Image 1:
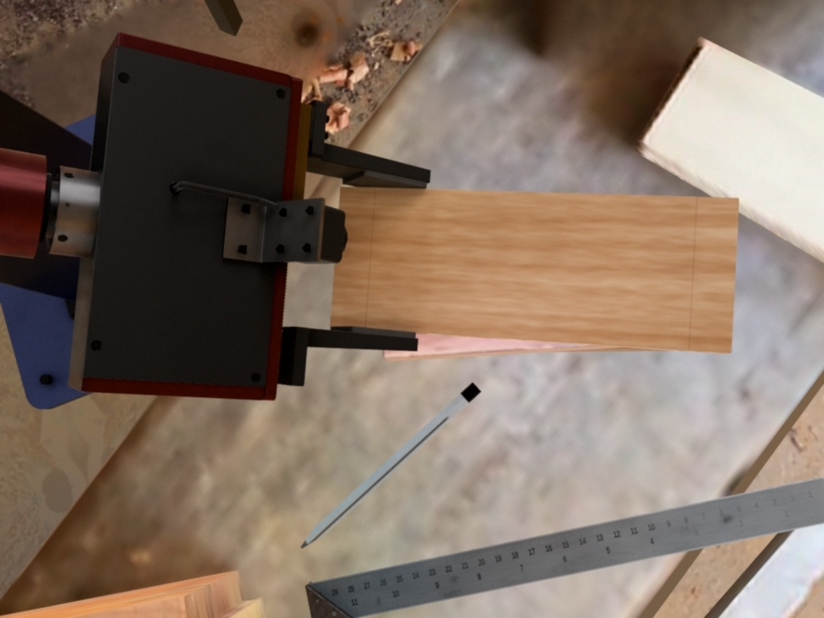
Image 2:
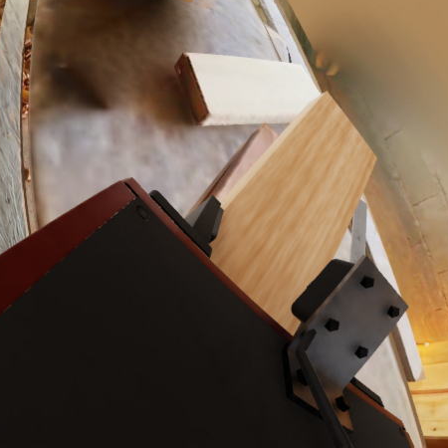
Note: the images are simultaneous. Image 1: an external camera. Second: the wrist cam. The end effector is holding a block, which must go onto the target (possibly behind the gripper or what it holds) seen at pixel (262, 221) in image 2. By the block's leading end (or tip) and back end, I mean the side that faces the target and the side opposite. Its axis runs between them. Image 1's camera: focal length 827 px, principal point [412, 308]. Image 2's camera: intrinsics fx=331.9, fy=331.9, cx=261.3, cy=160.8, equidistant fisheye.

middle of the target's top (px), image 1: [530, 280]
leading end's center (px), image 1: [528, 270]
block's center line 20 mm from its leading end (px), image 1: [525, 265]
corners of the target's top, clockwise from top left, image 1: [376, 224], [683, 198], [696, 340], [382, 359]
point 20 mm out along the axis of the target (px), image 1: [530, 274]
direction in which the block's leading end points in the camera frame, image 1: [0.20, 0.07, 0.98]
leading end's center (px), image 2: [286, 208]
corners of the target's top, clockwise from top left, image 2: [265, 121], [325, 178], [258, 352], [157, 287]
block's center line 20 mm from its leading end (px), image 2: [307, 200]
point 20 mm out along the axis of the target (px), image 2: [279, 212]
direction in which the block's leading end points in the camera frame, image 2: [-0.60, 0.36, 0.72]
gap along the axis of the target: 29 mm
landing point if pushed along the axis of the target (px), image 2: [261, 221]
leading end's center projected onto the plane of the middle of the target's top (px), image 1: [528, 279]
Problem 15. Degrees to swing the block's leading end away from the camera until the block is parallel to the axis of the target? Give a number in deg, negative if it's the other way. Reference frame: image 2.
-1
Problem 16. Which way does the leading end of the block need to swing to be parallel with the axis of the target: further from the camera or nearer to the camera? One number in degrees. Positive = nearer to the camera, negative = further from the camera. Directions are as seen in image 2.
1
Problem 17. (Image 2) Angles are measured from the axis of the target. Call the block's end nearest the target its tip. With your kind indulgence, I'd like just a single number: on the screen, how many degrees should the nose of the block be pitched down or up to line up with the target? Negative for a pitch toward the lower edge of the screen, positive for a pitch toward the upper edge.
-4°
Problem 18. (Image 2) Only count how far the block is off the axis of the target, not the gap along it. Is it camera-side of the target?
Yes.
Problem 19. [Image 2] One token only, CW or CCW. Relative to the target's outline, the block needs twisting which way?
CCW
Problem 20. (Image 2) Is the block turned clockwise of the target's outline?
Yes.
